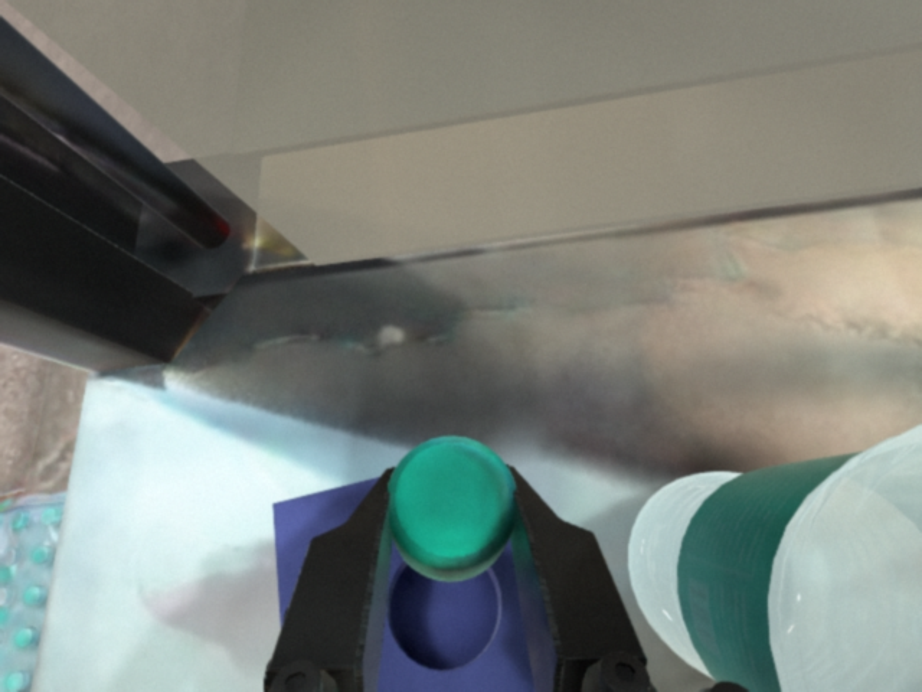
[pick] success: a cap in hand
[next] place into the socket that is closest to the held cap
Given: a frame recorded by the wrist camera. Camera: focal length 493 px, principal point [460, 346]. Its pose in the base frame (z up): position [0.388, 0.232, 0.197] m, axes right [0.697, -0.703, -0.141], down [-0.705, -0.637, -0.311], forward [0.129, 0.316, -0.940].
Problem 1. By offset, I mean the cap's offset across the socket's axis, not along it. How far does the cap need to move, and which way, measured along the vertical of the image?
17.7 mm toward the bottom
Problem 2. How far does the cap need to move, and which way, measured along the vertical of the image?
17.7 mm toward the bottom
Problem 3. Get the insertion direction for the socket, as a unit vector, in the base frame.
[-0.29, -0.05, -0.96]
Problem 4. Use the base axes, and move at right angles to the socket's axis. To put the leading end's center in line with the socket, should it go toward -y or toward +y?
-y
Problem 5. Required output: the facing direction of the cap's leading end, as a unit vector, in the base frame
[-0.30, -0.05, -0.95]
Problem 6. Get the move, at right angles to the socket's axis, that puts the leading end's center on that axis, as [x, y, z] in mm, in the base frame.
[-12.7, -11.6, 4.4]
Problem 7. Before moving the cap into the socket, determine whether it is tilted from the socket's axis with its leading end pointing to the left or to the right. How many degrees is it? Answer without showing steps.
1° left
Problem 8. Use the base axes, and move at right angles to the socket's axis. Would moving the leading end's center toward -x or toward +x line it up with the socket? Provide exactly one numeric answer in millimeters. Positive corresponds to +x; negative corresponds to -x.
-12.7
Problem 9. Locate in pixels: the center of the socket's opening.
[444, 602]
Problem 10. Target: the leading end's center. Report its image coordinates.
[450, 515]
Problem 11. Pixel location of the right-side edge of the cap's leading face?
[510, 516]
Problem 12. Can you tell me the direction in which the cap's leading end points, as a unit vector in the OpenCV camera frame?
[-0.04, 0.54, 0.84]
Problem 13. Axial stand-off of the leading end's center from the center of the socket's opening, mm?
Can't tell exactly from nearly end-on: roughly 17 to 34 mm. A side view would help.
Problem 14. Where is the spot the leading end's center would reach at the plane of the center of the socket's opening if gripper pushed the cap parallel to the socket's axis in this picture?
[449, 534]
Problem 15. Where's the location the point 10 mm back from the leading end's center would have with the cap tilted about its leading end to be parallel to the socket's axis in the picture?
[451, 505]
